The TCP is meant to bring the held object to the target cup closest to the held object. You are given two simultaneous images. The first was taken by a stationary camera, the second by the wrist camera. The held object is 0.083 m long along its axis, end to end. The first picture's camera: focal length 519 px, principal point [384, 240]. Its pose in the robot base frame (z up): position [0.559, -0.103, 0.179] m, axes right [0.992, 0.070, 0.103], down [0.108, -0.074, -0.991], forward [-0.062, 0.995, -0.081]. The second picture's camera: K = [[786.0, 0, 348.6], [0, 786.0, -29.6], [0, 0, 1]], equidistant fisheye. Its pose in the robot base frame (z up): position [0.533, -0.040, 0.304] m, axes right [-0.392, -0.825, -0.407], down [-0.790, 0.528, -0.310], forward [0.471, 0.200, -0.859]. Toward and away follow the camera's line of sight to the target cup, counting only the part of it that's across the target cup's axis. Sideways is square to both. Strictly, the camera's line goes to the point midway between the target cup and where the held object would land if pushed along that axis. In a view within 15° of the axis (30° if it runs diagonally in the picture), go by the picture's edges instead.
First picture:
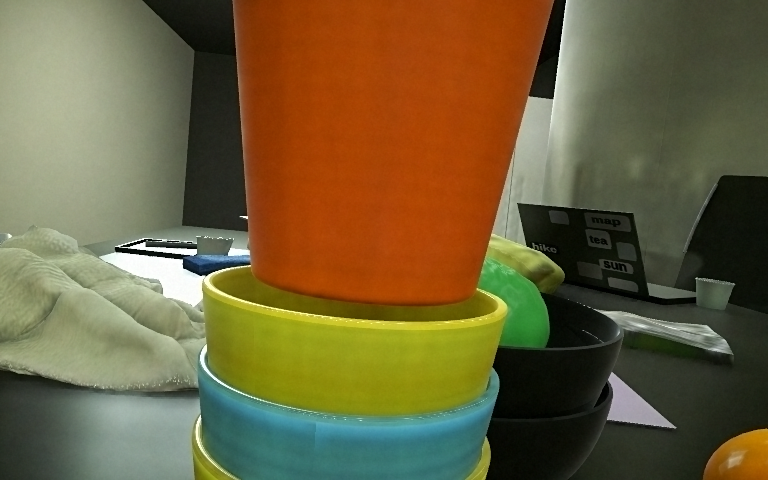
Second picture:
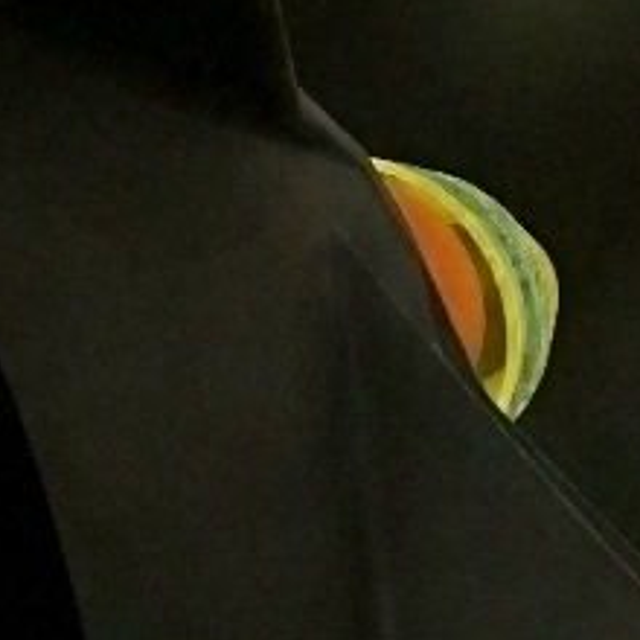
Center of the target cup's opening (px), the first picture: [357, 287]
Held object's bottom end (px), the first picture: [363, 284]
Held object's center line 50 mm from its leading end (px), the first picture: [384, 81]
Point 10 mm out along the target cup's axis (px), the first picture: [361, 249]
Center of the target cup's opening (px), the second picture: [330, 338]
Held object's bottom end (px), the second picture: [353, 315]
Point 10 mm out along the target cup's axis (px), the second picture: [308, 343]
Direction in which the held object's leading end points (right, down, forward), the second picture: [0.41, 0.30, 0.86]
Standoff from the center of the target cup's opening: 2.2 mm
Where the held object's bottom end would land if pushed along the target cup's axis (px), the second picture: [357, 314]
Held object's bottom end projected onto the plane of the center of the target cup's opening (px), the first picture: [363, 293]

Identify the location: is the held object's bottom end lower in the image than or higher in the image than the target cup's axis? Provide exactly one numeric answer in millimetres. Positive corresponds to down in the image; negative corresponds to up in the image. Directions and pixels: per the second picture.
-3.8

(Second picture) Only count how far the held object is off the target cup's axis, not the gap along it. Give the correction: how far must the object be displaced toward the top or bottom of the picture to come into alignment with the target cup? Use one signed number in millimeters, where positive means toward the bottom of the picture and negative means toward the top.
+3.8 mm

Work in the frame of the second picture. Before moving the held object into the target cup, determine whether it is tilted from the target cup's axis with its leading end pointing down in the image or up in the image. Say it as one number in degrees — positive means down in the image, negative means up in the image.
0

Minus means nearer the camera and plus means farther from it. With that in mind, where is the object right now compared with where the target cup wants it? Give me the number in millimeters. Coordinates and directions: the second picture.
-7.1 mm

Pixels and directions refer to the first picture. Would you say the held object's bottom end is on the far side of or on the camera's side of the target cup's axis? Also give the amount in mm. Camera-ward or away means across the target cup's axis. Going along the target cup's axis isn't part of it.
Camera's side, 7.9 mm
